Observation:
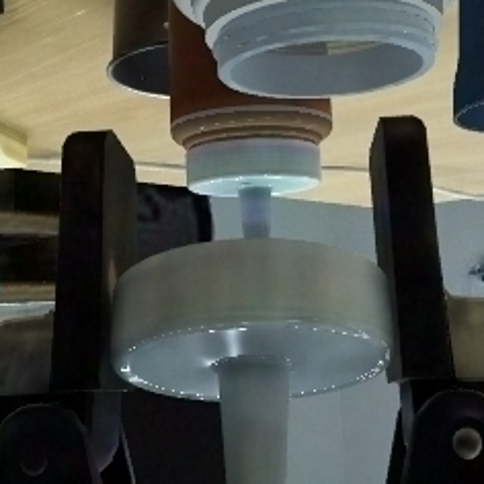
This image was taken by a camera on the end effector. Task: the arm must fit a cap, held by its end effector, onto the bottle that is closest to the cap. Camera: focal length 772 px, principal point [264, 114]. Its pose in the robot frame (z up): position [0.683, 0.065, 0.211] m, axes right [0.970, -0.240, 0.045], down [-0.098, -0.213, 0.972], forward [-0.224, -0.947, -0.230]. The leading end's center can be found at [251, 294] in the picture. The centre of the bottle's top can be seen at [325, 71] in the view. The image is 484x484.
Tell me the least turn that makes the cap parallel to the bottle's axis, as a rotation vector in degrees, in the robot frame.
[20, -4, 0]
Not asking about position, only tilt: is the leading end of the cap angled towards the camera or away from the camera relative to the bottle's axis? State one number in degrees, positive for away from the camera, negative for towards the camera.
20
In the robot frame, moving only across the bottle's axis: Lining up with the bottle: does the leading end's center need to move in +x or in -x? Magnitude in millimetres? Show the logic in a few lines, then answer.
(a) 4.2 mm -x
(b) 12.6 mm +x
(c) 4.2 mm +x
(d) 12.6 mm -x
Move right ≈ 13.0 mm, along [0.98, -0.20, 0.00]
Move away from the camera ≈ 0.6 mm, along [-0.20, -0.98, 0.00]
x: 13.0 × 0.98 + 0.6 × -0.2 = 12.6 mm
Final answer: b
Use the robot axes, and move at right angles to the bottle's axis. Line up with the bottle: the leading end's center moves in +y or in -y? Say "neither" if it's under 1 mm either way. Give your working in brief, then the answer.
Move right ≈ 13.0 mm, along [0.98, -0.20, 0.00]
Move away from the camera ≈ 0.6 mm, along [-0.20, -0.98, 0.00]
y: 13.0 × -0.2 + 0.6 × -0.98 = -3.2 mm
Final answer: -y
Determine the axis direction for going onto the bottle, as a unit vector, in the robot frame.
[0.00, 0.00, -1.00]
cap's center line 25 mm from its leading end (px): [256, 480]
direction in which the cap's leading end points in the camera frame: [-0.03, -0.83, 0.56]
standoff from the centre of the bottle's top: 33.5 mm
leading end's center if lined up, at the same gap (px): [340, 290]
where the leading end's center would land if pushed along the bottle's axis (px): [243, 75]
